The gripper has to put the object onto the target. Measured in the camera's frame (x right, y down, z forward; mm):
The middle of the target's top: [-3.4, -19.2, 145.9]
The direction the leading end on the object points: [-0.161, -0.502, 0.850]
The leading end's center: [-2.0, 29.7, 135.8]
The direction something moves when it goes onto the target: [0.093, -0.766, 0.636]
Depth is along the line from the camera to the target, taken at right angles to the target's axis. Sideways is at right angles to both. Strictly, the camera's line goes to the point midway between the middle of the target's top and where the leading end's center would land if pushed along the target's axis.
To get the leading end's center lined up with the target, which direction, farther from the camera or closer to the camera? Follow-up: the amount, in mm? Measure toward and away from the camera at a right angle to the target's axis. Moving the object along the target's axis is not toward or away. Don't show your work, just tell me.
closer, 23.0 mm
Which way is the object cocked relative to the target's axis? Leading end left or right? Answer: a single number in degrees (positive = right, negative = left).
-12
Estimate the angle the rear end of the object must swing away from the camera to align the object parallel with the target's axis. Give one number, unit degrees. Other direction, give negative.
21
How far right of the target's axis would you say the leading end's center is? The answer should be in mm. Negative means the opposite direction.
7.7
